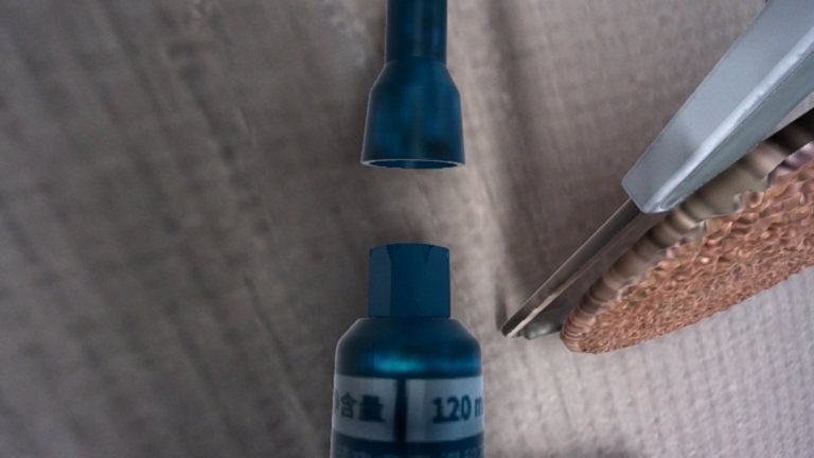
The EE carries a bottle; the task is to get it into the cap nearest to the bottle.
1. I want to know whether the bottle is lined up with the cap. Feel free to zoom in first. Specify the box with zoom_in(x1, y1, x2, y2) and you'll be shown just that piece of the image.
zoom_in(200, 48, 610, 458)
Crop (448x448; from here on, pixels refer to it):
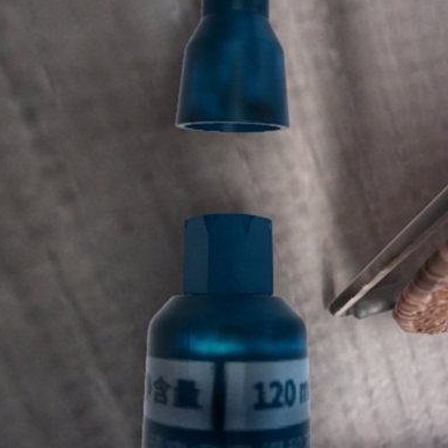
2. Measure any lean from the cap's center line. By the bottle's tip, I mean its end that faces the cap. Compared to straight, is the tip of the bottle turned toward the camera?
No
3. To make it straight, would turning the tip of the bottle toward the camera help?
Yes
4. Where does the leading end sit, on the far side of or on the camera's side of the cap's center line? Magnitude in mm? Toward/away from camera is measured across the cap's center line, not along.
Hard to tell from this view: probably between 10 mm to the camera's side and 5 mm to the far side. I'd look again from closer, or from another side.
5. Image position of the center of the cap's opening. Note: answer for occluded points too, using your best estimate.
(232, 127)
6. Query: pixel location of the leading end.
(228, 222)
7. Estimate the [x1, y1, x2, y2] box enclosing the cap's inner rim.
[184, 122, 280, 131]
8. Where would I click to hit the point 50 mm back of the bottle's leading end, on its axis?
(226, 422)
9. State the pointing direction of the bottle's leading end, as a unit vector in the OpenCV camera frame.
[0.01, -0.97, 0.25]
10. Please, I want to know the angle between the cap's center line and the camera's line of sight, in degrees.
85°
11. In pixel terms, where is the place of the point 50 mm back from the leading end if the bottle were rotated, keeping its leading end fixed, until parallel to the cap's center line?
(224, 399)
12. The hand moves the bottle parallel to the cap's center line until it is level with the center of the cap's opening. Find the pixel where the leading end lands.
(231, 127)
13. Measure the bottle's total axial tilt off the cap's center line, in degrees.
18°
